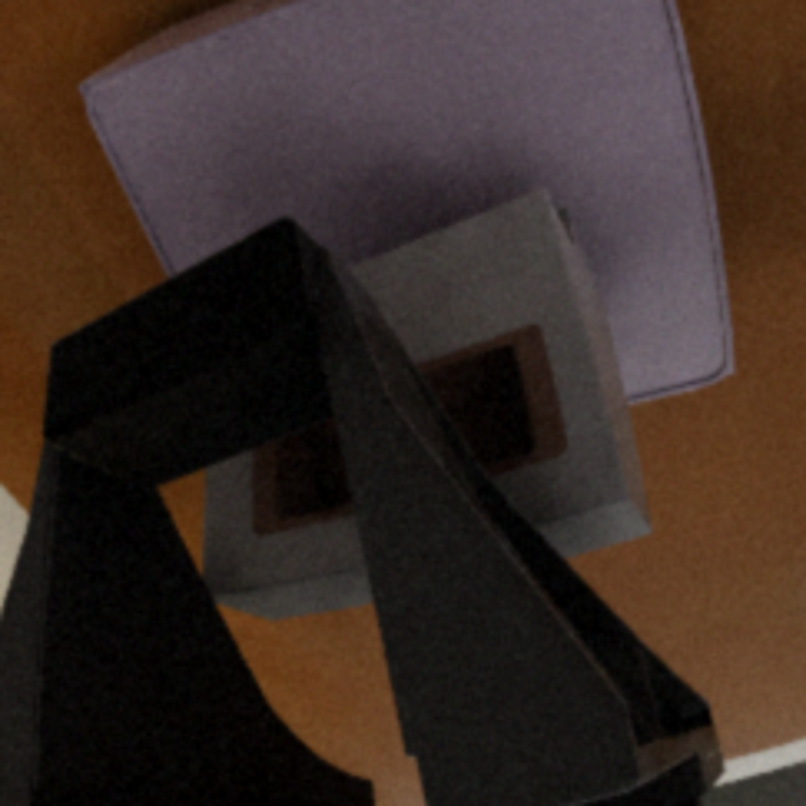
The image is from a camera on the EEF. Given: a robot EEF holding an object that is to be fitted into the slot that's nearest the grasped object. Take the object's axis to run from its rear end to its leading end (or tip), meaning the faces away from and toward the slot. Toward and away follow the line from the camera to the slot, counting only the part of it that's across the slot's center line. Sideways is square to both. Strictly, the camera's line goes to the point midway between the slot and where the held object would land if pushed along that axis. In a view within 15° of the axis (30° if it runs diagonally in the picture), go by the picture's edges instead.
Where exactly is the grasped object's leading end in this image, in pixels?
(255, 400)
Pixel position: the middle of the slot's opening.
(392, 436)
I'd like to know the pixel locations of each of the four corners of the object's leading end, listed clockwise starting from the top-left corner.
(145, 402), (373, 294), (395, 395), (145, 494)
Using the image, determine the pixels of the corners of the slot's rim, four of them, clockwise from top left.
(275, 422), (513, 341), (536, 450), (276, 521)
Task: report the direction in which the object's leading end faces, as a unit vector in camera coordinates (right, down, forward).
[0.55, 0.53, 0.65]
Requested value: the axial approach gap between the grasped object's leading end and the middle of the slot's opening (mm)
26 mm
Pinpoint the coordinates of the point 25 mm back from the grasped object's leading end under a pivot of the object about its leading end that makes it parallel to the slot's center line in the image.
(159, 332)
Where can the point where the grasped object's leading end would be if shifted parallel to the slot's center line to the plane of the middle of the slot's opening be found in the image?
(331, 452)
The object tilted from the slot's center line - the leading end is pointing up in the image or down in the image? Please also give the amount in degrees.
Up, 1°
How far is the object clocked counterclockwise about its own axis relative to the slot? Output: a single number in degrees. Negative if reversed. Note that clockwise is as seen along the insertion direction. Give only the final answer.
5
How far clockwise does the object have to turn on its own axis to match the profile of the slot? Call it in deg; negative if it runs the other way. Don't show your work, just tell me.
5
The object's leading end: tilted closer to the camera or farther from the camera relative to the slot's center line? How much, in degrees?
0°
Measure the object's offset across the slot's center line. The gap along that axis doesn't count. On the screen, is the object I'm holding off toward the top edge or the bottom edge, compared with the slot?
bottom
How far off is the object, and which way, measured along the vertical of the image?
9 mm toward the bottom
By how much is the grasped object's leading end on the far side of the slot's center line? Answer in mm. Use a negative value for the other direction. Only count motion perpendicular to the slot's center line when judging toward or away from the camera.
10
